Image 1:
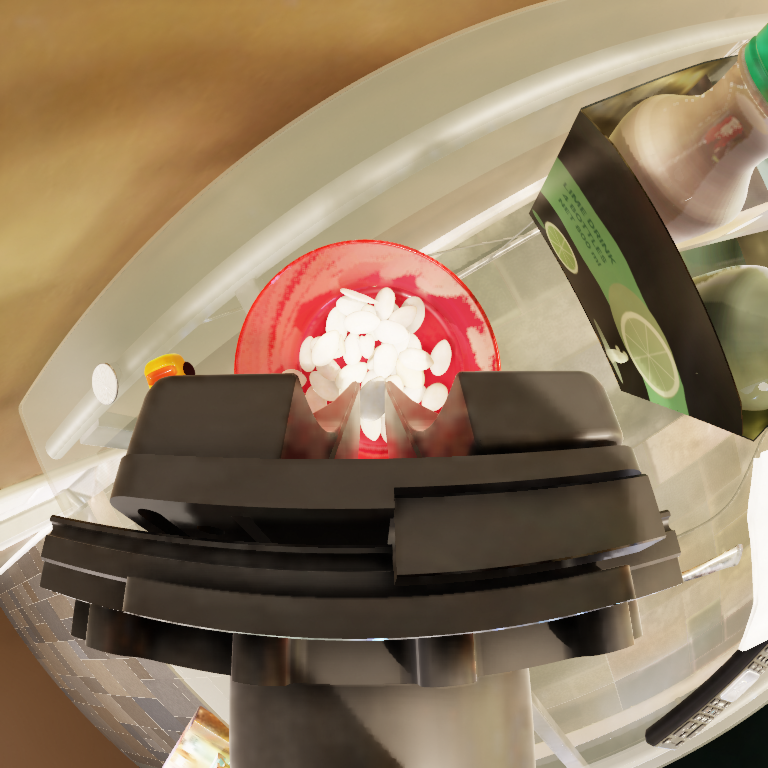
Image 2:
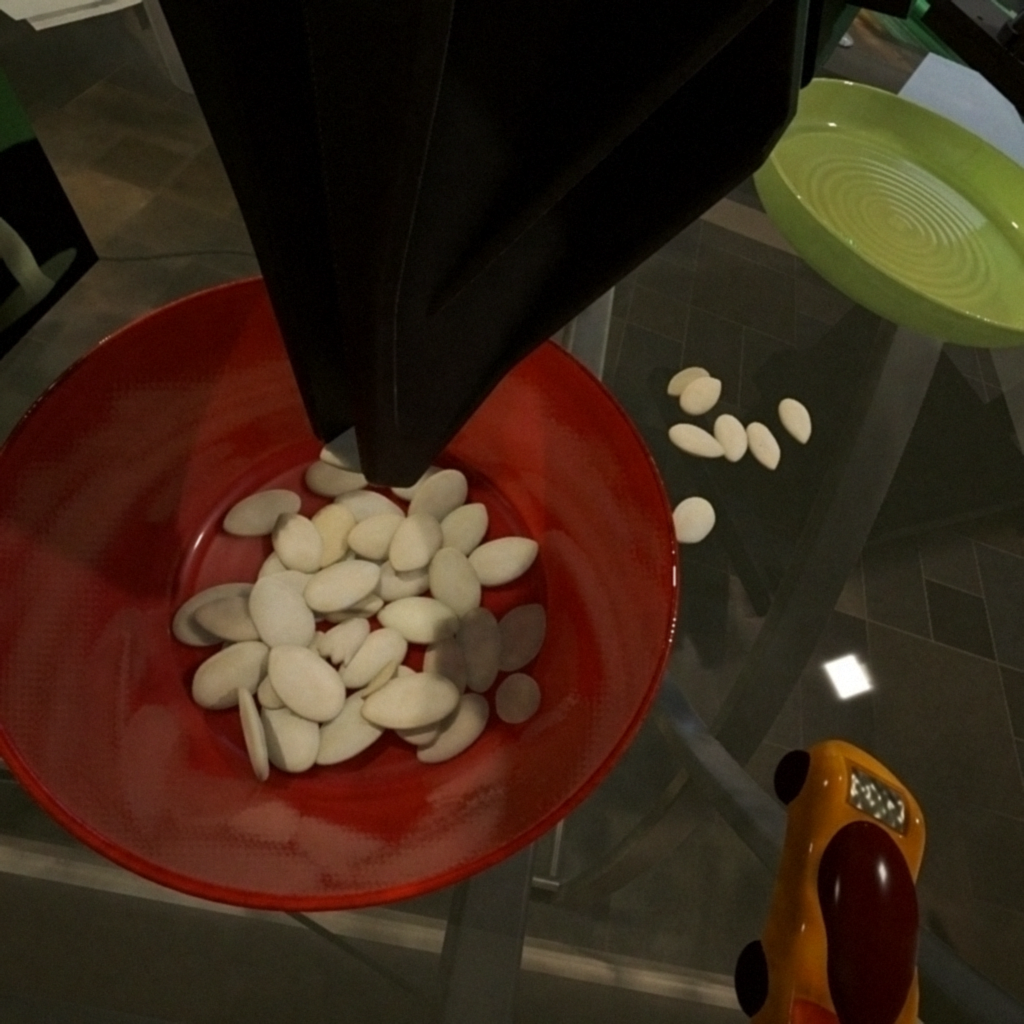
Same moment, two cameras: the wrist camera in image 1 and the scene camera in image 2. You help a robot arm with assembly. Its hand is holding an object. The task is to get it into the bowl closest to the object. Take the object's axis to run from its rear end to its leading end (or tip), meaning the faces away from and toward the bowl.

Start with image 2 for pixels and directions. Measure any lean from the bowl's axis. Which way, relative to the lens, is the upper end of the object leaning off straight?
Away from the lens

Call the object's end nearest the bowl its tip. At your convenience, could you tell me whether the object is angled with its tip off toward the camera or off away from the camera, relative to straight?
Toward

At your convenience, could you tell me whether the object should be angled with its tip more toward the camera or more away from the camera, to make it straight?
Away

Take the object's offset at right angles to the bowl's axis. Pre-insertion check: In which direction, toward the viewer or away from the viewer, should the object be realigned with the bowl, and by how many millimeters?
Toward the viewer, 10.2 mm
